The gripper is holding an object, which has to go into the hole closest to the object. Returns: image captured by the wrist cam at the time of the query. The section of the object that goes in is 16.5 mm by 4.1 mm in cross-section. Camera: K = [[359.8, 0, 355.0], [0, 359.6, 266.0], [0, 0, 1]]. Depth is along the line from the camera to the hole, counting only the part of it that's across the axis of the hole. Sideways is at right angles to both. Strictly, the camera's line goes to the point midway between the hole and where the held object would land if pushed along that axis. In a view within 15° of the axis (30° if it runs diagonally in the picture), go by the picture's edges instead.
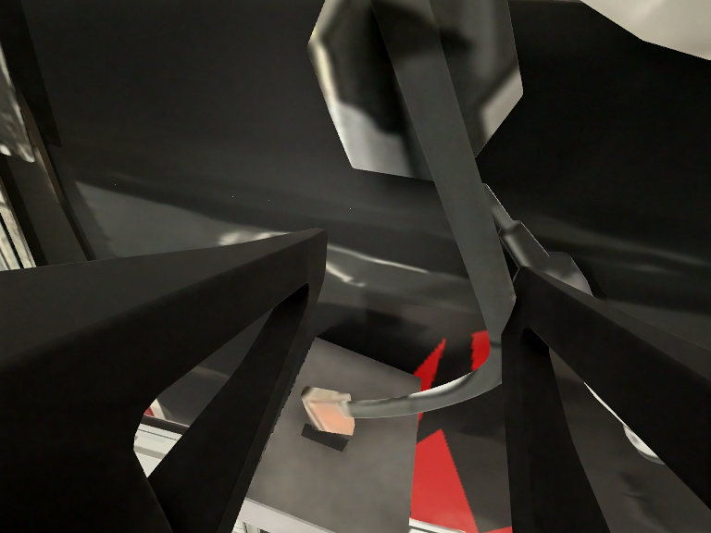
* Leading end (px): (330, 428)
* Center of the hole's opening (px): (325, 437)
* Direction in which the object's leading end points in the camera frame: [-0.06, 0.82, 0.57]
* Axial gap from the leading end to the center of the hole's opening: 8.2 mm
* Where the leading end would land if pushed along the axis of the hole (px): (325, 439)

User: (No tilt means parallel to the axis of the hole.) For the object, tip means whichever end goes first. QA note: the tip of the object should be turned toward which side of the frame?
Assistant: Left

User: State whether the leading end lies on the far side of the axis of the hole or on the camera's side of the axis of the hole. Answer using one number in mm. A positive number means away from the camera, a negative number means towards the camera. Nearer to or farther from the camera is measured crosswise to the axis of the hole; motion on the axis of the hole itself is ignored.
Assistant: -0.4
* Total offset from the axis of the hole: 0.5 mm
